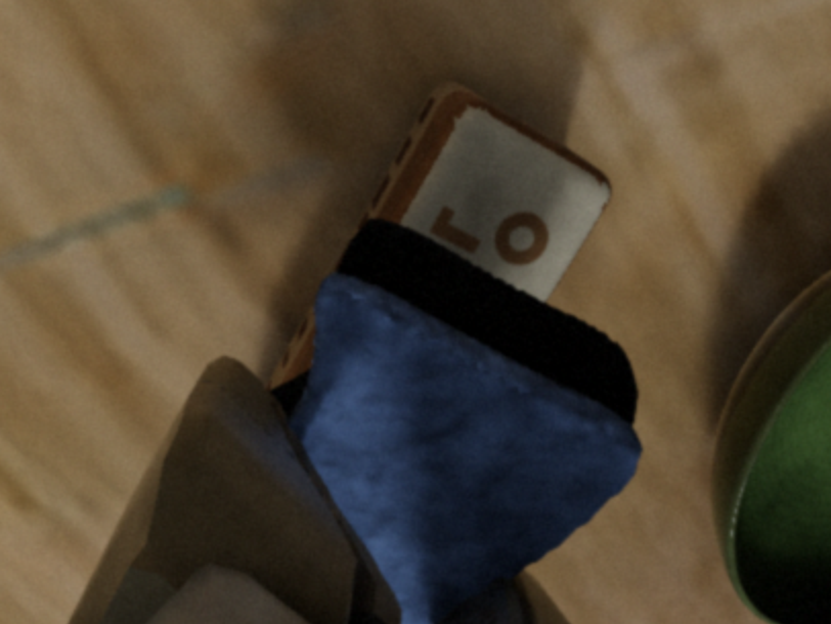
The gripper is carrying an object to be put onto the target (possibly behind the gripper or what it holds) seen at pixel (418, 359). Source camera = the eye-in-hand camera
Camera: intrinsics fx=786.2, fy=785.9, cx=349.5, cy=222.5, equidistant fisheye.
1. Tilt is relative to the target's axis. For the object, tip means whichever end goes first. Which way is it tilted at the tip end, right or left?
right
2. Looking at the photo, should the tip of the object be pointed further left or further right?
It should be pointed further left.
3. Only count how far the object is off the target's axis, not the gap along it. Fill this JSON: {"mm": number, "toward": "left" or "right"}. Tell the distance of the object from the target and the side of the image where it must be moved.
{"mm": 10, "toward": "right"}
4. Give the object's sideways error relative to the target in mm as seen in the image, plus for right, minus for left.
-10 mm
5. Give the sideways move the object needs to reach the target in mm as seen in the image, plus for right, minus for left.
+10 mm
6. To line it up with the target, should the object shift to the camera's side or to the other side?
the other side
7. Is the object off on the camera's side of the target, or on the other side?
the camera's side
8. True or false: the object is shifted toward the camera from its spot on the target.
True
